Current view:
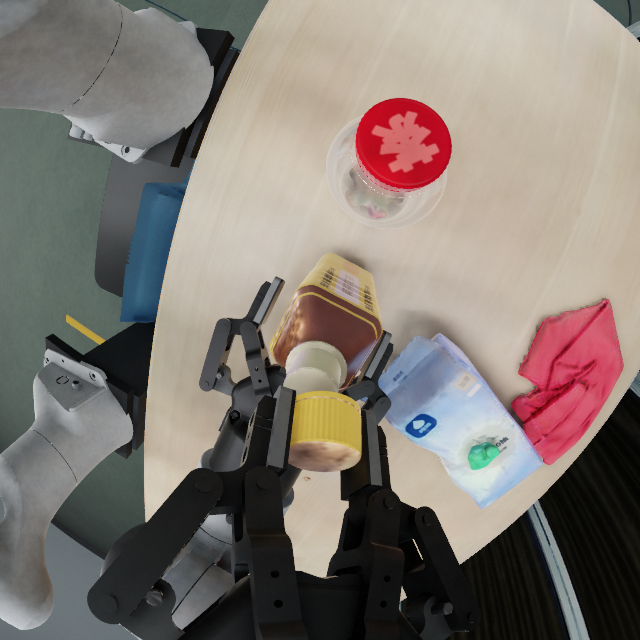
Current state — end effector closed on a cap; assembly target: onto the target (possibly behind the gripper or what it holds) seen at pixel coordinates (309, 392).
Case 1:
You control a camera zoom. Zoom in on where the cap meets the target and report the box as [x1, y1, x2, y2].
[250, 330, 390, 470]
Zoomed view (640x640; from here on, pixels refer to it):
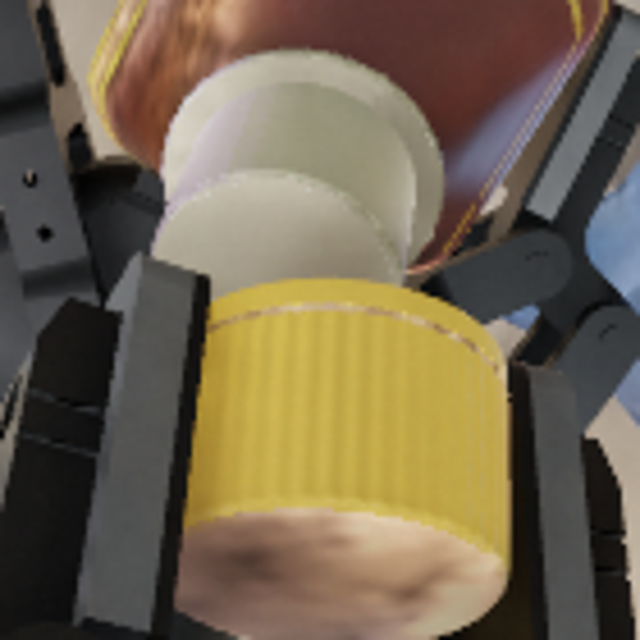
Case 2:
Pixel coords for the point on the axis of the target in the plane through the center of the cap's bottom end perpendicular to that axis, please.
(257, 342)
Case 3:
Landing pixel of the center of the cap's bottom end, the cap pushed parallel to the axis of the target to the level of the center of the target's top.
(347, 316)
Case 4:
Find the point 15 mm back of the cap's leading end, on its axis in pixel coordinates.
(328, 516)
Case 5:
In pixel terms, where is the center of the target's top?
(273, 285)
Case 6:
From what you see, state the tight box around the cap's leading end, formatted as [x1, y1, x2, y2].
[165, 276, 507, 455]
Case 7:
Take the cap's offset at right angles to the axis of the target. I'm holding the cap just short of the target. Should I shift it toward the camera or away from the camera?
I should shift it toward the camera.
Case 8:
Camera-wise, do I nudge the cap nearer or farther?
nearer
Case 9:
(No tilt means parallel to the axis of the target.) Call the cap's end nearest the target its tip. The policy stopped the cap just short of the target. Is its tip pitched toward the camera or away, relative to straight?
Its tip is pitched toward the camera.
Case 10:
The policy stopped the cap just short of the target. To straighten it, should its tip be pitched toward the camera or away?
Its tip should be pitched away from the camera.
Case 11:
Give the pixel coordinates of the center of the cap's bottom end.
(335, 374)
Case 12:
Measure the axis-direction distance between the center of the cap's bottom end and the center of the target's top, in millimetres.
10
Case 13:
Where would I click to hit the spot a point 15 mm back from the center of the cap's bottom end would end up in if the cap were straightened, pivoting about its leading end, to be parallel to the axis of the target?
(316, 476)
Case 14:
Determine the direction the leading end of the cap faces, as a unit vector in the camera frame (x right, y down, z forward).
[0.05, -0.66, 0.75]
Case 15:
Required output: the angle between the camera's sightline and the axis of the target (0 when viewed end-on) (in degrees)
33.9
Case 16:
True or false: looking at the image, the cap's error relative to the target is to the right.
True
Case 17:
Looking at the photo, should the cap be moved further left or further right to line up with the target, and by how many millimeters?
Further left, 8 mm
